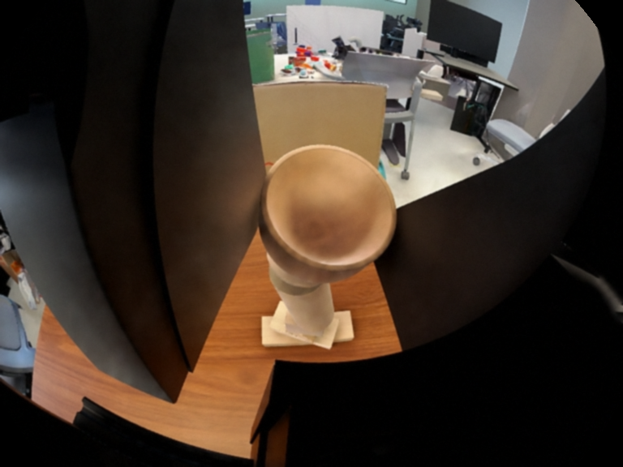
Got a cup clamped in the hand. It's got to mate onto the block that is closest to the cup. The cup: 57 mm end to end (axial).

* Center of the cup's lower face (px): (304,249)
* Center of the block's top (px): (297,269)
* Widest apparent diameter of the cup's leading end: 77 px
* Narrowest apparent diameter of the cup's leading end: 72 px
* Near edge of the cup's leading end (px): (305,288)
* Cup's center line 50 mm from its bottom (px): (328,210)
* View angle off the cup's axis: 18.4 degrees
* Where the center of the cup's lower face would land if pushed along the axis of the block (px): (305,256)
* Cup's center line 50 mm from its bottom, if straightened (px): (303,177)
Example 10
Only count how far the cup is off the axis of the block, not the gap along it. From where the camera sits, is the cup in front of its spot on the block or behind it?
behind
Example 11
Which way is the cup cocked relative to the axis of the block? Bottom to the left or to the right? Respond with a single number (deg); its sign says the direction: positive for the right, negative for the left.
-9.1
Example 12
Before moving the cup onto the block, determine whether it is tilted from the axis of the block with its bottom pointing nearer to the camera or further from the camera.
Further
